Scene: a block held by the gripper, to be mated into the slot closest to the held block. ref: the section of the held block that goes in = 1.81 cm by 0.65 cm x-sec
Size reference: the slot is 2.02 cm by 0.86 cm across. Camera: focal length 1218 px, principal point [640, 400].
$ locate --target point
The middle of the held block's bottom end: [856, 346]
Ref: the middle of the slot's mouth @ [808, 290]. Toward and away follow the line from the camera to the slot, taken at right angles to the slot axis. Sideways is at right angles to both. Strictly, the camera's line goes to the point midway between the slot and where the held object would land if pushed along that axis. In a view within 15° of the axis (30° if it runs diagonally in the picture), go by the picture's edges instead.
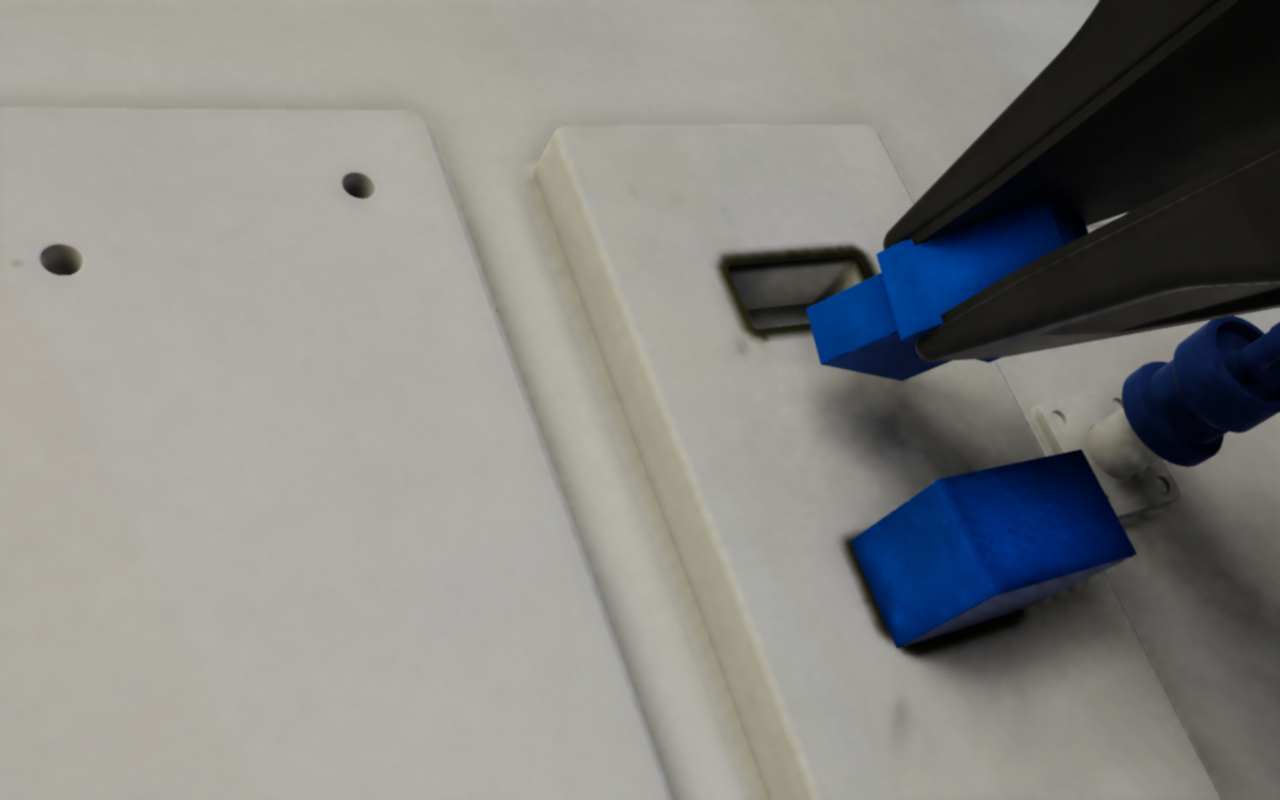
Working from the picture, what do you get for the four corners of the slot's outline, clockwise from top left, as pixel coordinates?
[727, 266], [858, 255], [886, 313], [755, 328]

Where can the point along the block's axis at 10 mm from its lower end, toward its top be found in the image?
[936, 310]

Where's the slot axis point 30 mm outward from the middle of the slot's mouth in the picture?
[962, 125]

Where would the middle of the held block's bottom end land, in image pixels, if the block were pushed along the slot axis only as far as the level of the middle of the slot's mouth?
[818, 382]

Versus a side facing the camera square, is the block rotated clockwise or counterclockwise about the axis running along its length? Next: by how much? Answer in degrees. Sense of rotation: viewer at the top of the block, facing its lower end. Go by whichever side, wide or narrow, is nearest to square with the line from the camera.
18 degrees clockwise

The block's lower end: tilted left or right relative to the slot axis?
Left

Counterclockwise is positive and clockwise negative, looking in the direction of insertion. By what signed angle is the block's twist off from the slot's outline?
-3°

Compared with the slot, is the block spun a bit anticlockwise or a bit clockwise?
clockwise

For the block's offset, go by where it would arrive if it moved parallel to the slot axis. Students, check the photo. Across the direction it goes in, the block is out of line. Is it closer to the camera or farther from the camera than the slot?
Closer

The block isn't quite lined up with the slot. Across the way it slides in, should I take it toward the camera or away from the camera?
away

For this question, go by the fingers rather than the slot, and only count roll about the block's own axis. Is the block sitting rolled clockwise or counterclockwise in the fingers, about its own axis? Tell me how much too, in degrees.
1 degree clockwise
